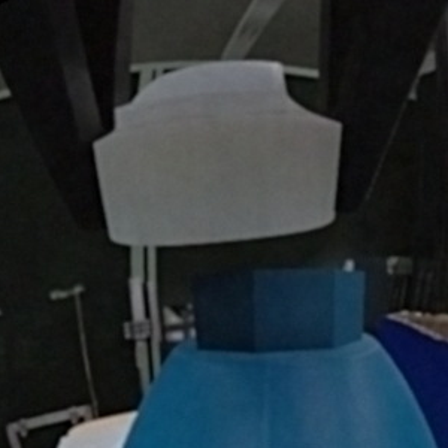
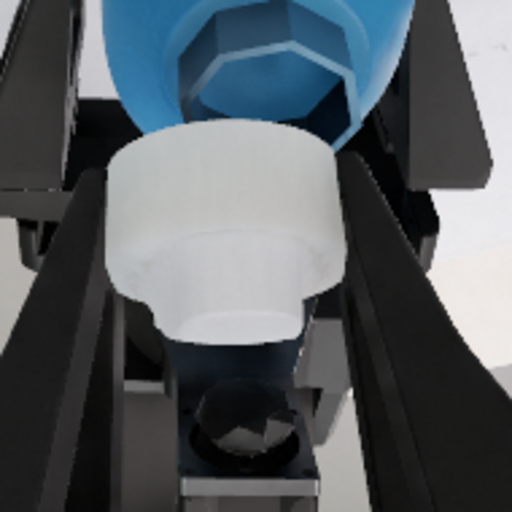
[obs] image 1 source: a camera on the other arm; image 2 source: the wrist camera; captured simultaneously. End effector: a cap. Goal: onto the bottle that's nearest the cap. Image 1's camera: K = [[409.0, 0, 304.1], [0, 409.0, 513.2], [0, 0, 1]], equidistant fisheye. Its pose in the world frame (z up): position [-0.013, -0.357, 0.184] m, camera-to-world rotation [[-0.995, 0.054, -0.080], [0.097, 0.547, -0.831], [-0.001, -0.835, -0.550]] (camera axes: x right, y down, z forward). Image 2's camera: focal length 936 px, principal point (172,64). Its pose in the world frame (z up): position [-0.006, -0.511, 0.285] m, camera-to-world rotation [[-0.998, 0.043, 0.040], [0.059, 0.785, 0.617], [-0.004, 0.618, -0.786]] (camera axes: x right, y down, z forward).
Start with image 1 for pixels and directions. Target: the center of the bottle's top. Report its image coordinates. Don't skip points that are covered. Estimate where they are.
(273,270)

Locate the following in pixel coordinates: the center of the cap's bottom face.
(221,215)

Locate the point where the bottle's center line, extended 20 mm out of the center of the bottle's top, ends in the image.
(272,149)

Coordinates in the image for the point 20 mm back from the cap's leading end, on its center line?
(217,84)

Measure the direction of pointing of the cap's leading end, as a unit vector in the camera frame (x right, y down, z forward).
[-0.04, 0.59, 0.81]

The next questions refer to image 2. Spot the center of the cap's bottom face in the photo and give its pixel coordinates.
(221,174)

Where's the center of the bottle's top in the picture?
(270,115)

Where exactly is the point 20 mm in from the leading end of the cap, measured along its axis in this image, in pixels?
(229,319)

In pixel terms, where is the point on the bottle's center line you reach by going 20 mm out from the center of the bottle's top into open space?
(283,220)

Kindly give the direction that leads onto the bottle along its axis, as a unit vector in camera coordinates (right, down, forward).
[0.00, -0.62, 0.79]

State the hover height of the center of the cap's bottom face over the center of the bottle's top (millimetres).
8.8 mm

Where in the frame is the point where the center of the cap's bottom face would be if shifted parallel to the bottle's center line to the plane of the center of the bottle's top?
(219,130)

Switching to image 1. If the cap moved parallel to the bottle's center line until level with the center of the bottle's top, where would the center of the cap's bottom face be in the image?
(223,273)

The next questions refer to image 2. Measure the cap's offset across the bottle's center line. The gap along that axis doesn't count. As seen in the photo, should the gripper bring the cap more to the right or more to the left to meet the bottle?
It should bring it more to the right.

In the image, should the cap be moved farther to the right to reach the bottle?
Yes

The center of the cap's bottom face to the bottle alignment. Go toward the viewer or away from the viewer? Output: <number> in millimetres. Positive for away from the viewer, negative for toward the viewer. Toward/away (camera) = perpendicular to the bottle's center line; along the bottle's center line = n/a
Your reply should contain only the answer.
-2.2

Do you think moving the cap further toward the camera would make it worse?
No

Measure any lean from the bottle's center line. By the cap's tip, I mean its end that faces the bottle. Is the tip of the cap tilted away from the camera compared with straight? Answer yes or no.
no

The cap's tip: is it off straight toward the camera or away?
Toward, by 20°.

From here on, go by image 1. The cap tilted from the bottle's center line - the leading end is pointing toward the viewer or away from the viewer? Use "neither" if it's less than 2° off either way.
away

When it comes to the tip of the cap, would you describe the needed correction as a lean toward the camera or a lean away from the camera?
Toward
